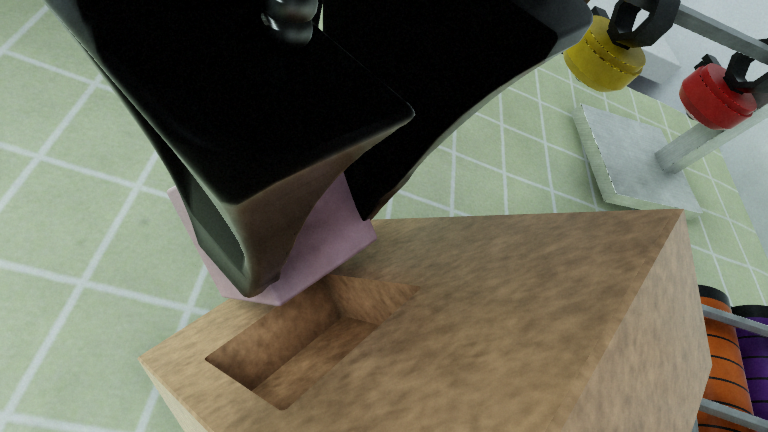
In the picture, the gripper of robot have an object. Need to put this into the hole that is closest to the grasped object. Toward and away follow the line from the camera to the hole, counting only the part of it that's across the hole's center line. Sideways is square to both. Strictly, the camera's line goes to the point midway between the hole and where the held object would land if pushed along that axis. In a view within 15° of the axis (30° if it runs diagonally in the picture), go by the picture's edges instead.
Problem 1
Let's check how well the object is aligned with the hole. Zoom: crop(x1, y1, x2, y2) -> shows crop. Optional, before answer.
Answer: crop(120, 12, 540, 432)
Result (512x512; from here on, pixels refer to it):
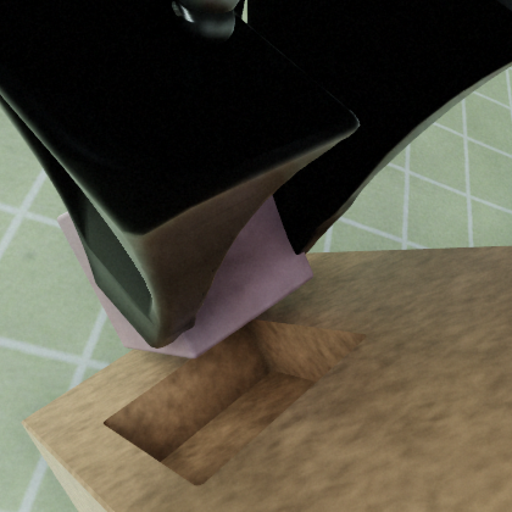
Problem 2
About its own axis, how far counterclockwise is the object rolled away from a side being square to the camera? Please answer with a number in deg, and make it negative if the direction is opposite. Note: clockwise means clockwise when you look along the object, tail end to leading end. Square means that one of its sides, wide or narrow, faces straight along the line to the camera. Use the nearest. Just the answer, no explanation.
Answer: 26
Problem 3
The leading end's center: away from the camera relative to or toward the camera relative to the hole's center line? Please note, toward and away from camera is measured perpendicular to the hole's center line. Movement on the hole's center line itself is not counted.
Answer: Away
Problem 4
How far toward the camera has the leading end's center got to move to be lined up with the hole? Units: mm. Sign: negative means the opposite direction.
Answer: 24.2
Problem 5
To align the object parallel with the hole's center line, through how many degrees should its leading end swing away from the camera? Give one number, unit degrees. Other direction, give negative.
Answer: 3
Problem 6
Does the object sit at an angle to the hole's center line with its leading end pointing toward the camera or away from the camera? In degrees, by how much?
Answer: Toward, 3 deg
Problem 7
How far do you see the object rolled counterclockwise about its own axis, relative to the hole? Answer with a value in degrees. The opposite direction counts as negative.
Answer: 1
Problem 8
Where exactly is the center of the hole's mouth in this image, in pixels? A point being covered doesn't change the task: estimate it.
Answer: (230, 380)
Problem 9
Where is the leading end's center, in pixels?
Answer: (218, 314)
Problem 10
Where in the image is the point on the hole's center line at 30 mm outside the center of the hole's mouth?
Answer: (159, 236)
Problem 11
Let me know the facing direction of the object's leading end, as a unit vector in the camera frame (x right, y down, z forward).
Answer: [0.37, 0.90, 0.22]
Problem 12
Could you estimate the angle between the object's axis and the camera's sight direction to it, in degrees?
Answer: 75 deg
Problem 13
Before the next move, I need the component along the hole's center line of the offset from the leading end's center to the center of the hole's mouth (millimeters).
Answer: 4.9 mm
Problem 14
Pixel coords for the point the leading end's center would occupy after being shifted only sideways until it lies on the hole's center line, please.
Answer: (219, 358)
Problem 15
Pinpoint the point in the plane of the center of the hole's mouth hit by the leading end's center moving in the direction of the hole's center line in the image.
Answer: (226, 332)
